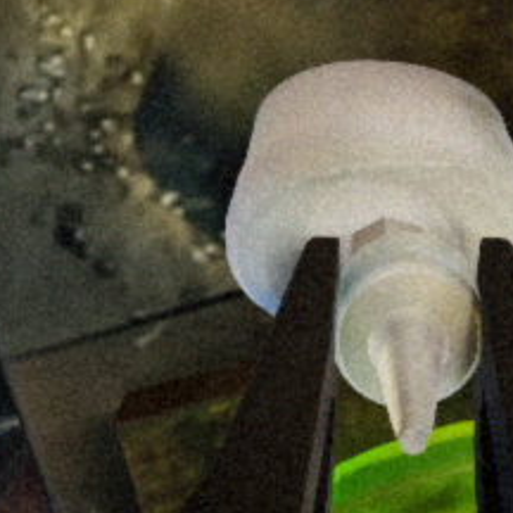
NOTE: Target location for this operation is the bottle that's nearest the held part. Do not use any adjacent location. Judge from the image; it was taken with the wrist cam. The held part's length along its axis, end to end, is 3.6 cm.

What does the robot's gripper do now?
Move the held part 1.8 mm left and 2.9 mm farther from the camera. Then slide it straight on.
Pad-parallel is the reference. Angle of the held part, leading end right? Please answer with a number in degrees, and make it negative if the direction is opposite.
0
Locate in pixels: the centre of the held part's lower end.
[407, 302]
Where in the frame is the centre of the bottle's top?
[390, 283]
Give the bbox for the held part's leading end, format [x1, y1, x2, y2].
[333, 231, 479, 372]
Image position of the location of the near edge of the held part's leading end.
[402, 231]
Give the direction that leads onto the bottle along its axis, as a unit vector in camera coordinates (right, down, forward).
[-0.10, -0.13, 0.99]
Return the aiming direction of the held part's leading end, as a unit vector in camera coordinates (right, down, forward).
[-0.09, -0.12, 0.99]
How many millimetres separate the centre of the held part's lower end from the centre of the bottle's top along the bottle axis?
15.1 mm
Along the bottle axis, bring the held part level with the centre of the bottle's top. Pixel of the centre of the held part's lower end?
[403, 259]
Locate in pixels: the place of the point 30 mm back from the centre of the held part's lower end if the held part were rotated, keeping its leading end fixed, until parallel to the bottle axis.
[416, 419]
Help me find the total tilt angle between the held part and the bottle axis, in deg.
1°
